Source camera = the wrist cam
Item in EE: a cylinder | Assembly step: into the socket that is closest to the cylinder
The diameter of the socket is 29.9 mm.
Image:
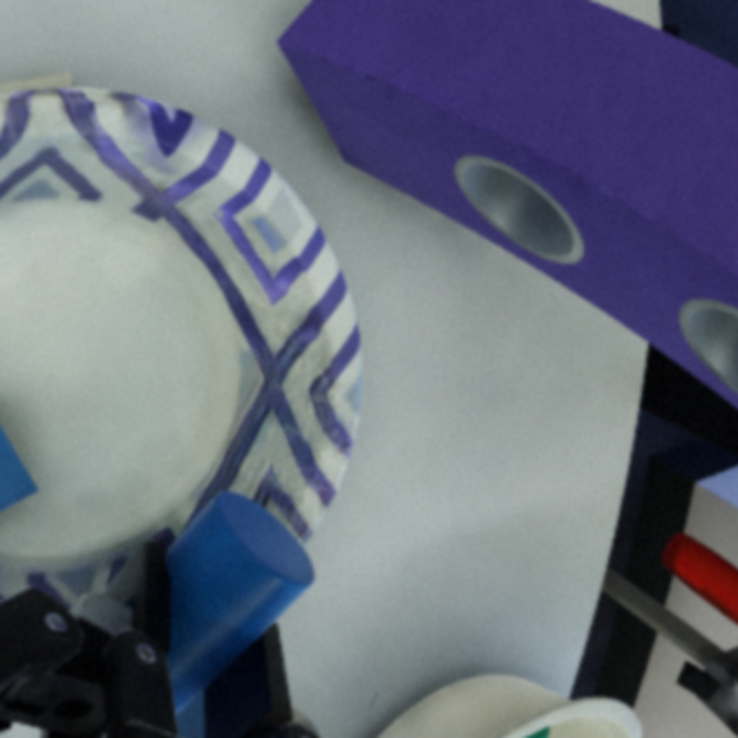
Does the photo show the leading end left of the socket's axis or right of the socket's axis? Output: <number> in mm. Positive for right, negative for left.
-0.1

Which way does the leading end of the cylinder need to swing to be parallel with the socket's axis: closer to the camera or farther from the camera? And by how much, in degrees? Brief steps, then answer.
If it were straight, the cylinder would be seen about 97° from end-on
It's seen about 110° from end-on
Its tail end leans 110 - 97 = 13° farther from the camera, so its leading end points closer to the camera
Answer: Farther, 13 degrees

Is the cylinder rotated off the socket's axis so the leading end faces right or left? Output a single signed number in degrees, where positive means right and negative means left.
+4

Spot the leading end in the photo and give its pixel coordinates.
(267, 536)

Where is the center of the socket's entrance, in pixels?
(518, 211)

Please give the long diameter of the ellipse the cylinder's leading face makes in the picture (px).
131 px

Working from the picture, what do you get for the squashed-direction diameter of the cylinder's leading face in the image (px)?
44 px

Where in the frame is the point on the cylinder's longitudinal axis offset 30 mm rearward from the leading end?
(184, 623)

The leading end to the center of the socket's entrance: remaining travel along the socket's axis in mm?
93.0 mm

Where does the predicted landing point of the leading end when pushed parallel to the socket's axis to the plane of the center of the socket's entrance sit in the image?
(515, 213)

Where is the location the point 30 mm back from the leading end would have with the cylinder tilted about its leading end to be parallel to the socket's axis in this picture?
(183, 636)

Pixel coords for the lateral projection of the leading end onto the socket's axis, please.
(267, 537)
